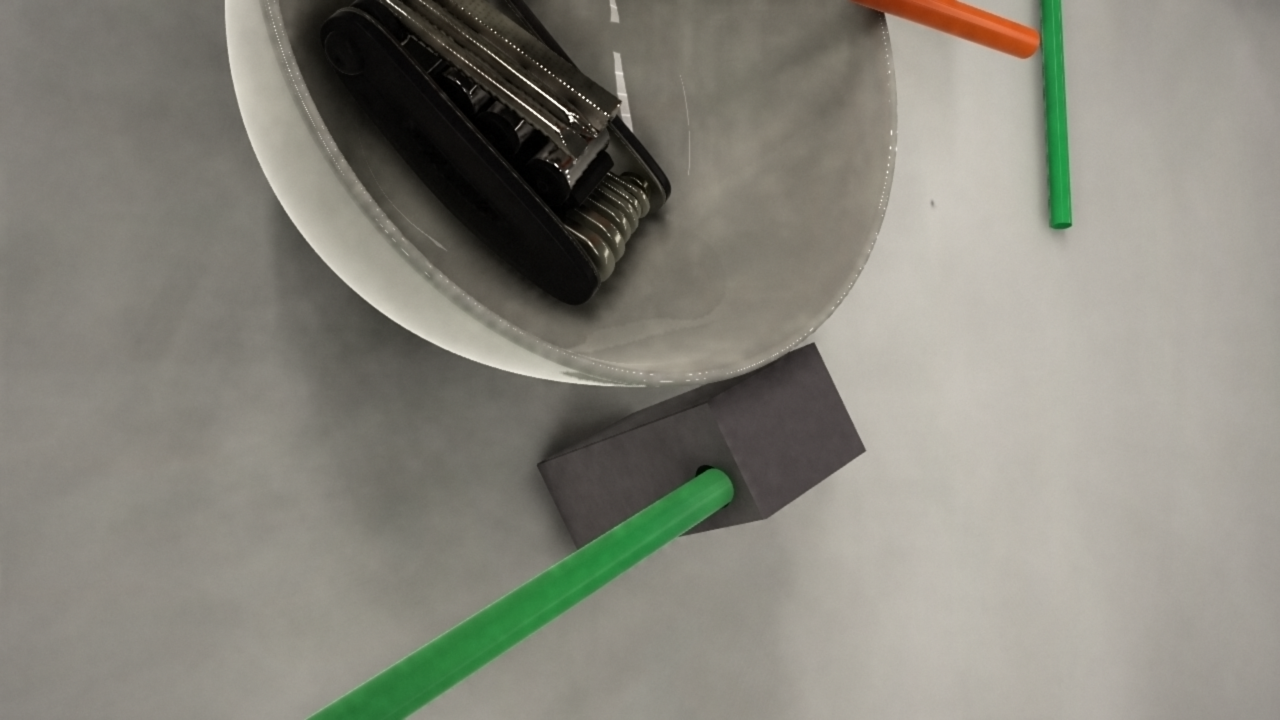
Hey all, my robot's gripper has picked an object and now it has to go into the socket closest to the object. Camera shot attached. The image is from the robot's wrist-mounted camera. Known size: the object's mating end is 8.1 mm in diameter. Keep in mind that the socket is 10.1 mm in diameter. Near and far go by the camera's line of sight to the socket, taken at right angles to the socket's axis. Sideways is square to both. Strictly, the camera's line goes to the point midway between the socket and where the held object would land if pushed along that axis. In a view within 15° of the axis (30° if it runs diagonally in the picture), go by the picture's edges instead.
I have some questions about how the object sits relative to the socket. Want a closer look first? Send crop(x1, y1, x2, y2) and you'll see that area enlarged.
crop(600, 400, 770, 570)
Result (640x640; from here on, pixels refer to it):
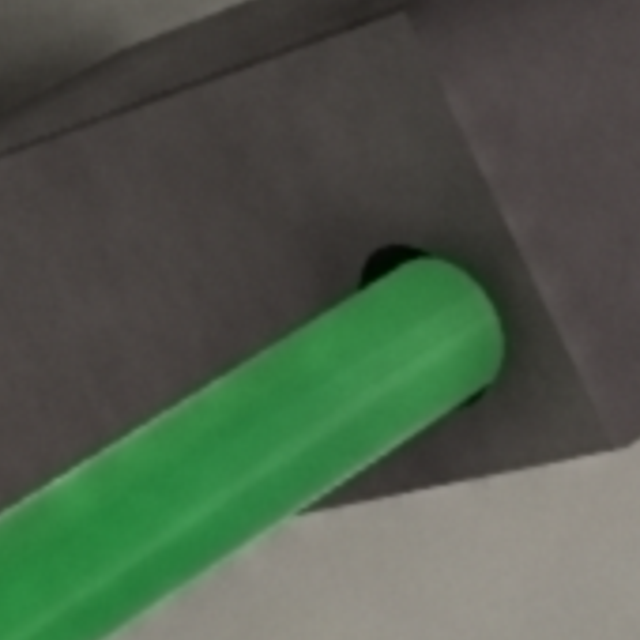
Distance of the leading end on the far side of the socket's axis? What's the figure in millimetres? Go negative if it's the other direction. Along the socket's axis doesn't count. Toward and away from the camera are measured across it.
-2.5
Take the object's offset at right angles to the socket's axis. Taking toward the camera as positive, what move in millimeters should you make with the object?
-2.5 mm
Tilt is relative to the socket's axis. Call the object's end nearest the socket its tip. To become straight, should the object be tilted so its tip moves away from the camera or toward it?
It should be tilted so its tip moves toward the camera.
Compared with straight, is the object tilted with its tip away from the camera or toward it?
It's tilted with its tip away from the camera.
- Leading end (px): [444, 325]
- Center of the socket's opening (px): [424, 326]
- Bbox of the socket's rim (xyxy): [358, 243, 491, 409]
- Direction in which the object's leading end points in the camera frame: [0.65, -0.31, 0.69]
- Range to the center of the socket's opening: 23.0 cm
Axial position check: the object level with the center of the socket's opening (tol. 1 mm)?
Yes
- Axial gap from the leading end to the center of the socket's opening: 0.6 mm
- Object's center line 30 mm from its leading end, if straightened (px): [49, 572]
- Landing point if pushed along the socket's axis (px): [451, 320]
